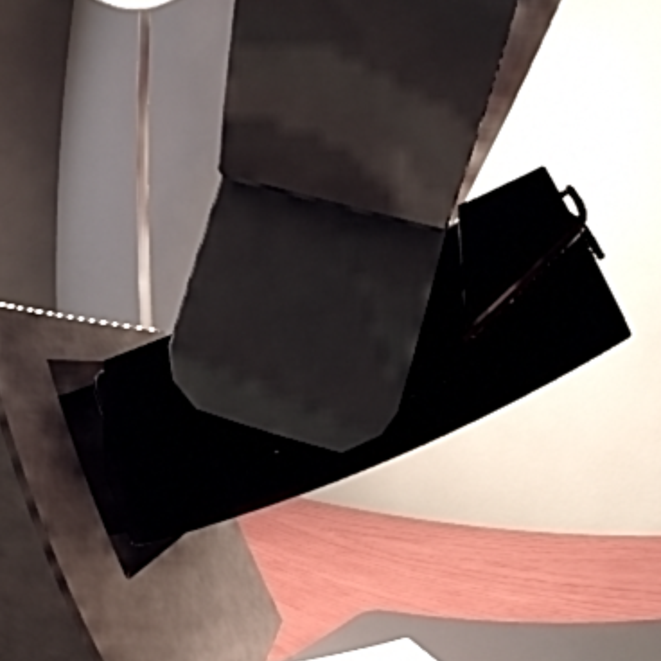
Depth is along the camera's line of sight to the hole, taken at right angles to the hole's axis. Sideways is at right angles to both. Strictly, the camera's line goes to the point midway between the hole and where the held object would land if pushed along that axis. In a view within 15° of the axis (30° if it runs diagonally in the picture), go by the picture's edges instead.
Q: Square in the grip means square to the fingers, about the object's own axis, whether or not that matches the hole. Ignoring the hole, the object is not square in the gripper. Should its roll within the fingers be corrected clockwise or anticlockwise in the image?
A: Anticlockwise

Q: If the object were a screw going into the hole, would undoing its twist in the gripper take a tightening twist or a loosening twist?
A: It would take a loosening twist of 2 degrees.

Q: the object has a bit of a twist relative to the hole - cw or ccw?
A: cw

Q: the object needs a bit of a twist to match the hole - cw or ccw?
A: ccw
